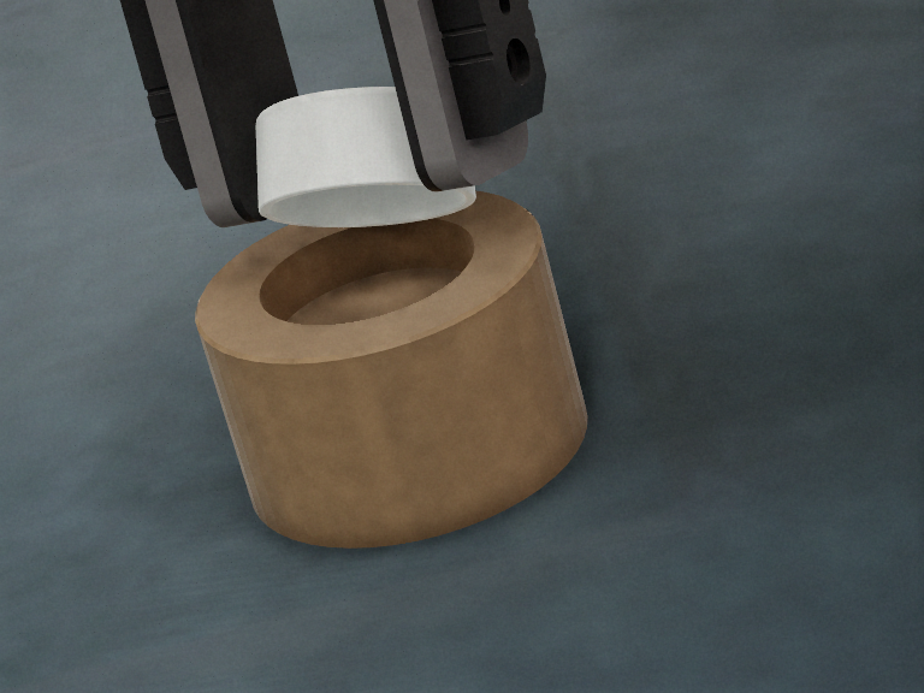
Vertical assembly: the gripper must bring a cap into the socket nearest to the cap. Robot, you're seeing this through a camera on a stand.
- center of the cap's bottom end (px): (367, 206)
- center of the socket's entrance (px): (366, 269)
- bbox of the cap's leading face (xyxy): [259, 182, 475, 227]
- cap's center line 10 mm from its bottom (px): (363, 137)
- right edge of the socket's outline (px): (473, 239)
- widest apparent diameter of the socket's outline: 222 px
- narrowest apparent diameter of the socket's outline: 92 px
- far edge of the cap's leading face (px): (357, 227)
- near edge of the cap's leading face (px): (377, 183)
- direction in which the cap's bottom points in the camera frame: [0.07, 0.99, -0.15]
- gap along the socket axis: 10 mm
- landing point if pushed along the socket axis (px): (385, 270)
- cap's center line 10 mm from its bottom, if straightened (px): (349, 143)
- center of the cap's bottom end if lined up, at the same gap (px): (348, 205)
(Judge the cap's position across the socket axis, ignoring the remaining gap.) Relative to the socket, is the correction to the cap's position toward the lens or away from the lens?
Away from the lens
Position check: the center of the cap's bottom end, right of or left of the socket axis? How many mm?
right, 3 mm
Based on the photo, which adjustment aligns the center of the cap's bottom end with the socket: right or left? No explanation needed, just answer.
left
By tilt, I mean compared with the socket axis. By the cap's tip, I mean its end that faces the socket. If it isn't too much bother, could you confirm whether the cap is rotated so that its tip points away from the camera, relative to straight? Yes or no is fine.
No
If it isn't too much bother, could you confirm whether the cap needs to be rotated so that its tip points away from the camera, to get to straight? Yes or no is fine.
Yes
